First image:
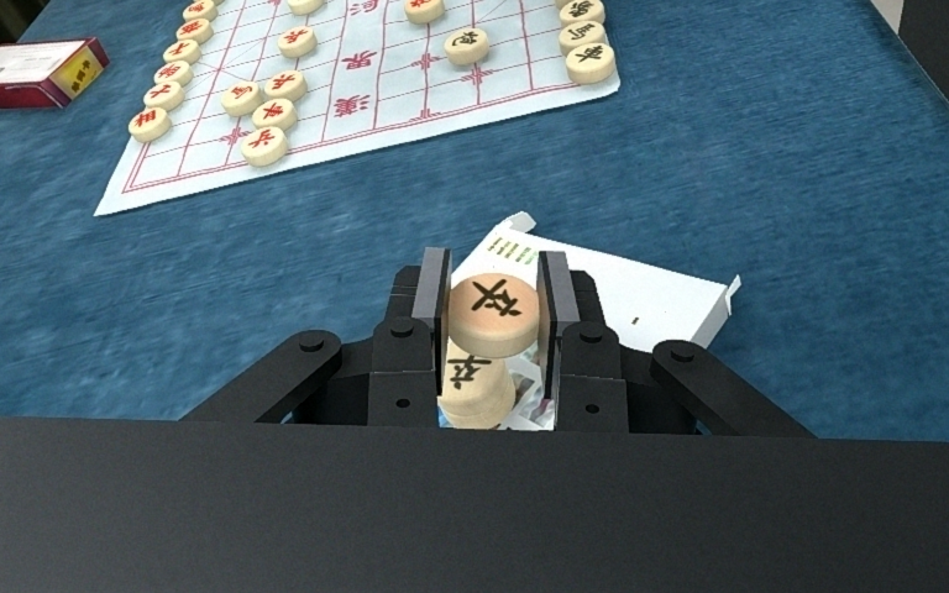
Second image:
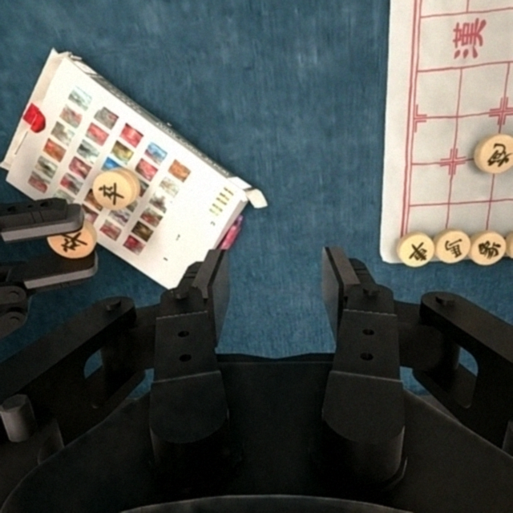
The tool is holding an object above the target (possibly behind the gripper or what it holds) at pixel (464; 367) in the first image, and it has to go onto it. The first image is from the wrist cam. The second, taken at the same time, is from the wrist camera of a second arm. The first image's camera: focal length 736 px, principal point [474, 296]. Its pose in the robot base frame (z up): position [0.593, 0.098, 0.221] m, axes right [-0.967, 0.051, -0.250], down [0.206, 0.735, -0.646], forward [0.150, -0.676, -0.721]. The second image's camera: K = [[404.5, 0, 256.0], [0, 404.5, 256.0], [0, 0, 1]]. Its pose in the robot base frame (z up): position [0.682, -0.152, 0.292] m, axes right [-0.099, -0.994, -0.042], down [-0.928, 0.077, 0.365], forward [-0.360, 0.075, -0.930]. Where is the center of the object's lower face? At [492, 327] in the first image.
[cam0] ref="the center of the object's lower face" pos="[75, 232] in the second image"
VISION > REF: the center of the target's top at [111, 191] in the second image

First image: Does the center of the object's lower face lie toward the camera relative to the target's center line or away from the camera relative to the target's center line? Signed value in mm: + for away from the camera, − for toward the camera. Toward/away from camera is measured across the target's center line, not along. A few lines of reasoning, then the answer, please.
The first image: leading end at [492, 327], target at [464, 367]
The second image: leading end at [75, 232], target at [111, 191]
Let g be the gap along the axis, d the offset away from the first image's camera, and s the offset to the right in the first image
s ≈ 12.1 mm
In the first image it looks 6.5 mm out along the axis: 0.63 g + 0.78 d - 0.03 s = 6.5
In the second image it looks 30.2 mm out along the axis: 0.42 g - 0.9 d + 0.13 s = 30.2
Solving: g = 31.9 mm, d = -16.9 mm
Final answer: -16.9
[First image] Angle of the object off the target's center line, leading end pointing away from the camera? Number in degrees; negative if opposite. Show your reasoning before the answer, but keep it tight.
Leading end at [492, 327]
10 mm back along its center line: [494, 300]
If it were straight, that would be at [483, 304]
The difference has a component of 0.9 px away from the camera
At about 2.81 px/mm, that's 0.9 / 2.81 = 0.3 mm
Its rear end leans asin(0.3 / 10) = 2° that way, so its leading end points toward the camera
Final answer: -2
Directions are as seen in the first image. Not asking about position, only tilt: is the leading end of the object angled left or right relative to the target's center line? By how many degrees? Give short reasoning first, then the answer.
Leading end at [492, 327]
10 mm back along its center line: [494, 300]
If it were straight, that would be at [483, 304]
The difference has a component of 10.9 px right
At about 3.84 px/mm, that's 10.9 / 3.84 = 2.8 mm
Its rear end leans asin(2.8 / 10) = 16° that way, so its leading end points left
Final answer: Left, 16°
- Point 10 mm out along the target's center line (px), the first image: [455, 348]
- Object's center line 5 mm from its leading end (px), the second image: [72, 236]
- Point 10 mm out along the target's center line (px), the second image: [105, 195]
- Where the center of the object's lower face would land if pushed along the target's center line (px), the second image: [97, 217]
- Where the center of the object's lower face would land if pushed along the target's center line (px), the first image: [517, 392]
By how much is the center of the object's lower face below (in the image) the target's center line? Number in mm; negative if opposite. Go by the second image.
17.2
